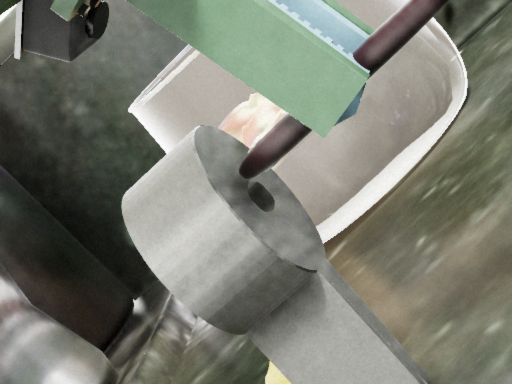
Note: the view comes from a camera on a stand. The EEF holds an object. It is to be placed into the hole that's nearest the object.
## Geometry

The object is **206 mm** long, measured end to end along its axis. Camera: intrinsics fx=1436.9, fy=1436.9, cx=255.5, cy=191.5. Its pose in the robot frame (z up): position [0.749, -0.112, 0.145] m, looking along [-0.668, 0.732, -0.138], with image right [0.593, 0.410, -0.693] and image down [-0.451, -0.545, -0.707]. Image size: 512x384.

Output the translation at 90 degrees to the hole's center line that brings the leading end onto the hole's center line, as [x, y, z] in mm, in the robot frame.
[-0.2, 0.5, -9.2]
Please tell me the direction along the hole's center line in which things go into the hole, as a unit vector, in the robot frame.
[-0.91, -0.42, 0.00]
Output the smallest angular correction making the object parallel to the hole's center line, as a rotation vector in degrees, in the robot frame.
[-1, 2, 14]
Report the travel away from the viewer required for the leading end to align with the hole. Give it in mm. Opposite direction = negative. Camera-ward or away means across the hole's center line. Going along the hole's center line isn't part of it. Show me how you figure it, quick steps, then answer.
Leading end at (244, 173), hole at (261, 196)
Gap along the axis ≈ 1.7 mm
Pushed straight in, it lands at (241, 176)
Its miss has a component of 1.7 px toward the viewer
Scale that way ≈ 0.96 px/mm
Offset = 1.7 / 0.96 = 1.8 mm
=> +1.8
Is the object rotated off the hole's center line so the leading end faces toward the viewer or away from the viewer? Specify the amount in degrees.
away, 14°
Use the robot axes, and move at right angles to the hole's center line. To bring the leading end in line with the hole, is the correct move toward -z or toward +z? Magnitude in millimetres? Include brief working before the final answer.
Move toward the bottom of the picture ≈ 9.0 mm, along [0.06, -0.13, -0.99]
Move away from the viewer ≈ 1.8 mm, along [-0.41, 0.90, -0.14]
z: 9.0 × -0.99 + 1.8 × -0.14 = -9.2 mm
=> -z, 9.2 mm
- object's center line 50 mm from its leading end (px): (349, 75)
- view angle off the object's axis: 58°
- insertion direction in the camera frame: [-0.71, 0.64, 0.30]
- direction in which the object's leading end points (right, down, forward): [-0.63, 0.57, 0.53]
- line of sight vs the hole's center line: 72°
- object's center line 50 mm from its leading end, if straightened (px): (360, 68)
